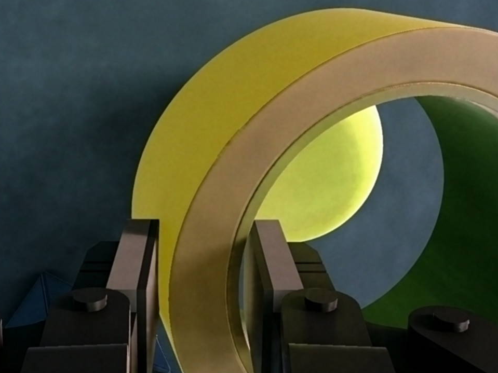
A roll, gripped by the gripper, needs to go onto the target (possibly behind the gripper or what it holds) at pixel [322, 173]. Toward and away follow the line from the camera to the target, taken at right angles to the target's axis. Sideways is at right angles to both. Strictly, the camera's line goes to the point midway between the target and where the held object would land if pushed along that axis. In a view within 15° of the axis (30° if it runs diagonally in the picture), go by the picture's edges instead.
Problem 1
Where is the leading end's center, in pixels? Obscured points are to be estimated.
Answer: (320, 196)
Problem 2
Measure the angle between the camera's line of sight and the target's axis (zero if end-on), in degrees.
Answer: 31
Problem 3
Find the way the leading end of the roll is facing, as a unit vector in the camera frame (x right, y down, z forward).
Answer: [-0.25, -0.23, 0.94]
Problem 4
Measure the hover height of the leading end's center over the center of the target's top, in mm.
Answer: 9.9
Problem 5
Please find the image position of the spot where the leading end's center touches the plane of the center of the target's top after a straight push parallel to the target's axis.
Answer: (306, 185)
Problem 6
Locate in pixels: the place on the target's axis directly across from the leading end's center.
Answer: (338, 184)
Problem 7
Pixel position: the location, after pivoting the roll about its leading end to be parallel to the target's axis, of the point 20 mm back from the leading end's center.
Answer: (354, 223)
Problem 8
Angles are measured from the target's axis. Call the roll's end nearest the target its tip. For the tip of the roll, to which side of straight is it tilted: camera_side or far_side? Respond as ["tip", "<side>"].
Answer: ["tip", "far_side"]
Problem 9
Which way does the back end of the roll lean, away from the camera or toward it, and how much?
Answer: Toward the camera, 3 degrees.
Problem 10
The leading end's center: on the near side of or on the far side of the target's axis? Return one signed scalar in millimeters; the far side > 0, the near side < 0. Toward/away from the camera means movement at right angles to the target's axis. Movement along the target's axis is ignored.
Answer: -2.1
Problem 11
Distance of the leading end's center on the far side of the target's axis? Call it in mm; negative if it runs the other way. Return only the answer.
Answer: -2.1
